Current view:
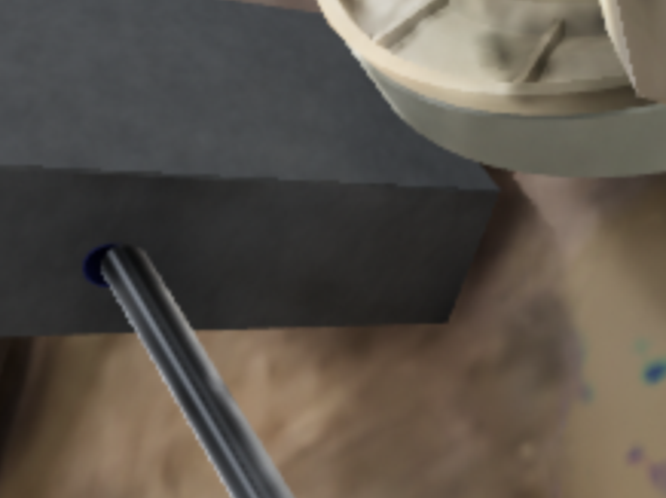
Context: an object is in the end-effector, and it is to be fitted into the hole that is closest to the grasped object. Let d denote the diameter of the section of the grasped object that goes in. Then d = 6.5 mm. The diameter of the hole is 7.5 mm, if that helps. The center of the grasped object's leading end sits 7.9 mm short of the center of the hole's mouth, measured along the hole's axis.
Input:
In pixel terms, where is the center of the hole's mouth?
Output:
[110, 265]
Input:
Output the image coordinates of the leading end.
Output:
[121, 259]
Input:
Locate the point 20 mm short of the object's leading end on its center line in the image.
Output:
[174, 348]
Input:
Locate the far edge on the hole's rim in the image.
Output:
[119, 283]
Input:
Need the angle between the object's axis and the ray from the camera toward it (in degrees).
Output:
41.6
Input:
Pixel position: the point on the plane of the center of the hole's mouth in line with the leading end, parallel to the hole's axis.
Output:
[105, 226]
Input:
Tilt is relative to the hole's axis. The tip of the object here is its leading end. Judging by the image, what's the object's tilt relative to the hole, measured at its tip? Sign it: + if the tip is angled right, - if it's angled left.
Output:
-3.0°
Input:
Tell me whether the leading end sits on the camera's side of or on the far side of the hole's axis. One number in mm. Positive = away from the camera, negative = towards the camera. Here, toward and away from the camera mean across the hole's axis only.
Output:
-7.1
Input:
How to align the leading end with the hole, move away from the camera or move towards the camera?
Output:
away
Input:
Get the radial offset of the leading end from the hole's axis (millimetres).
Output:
7.3
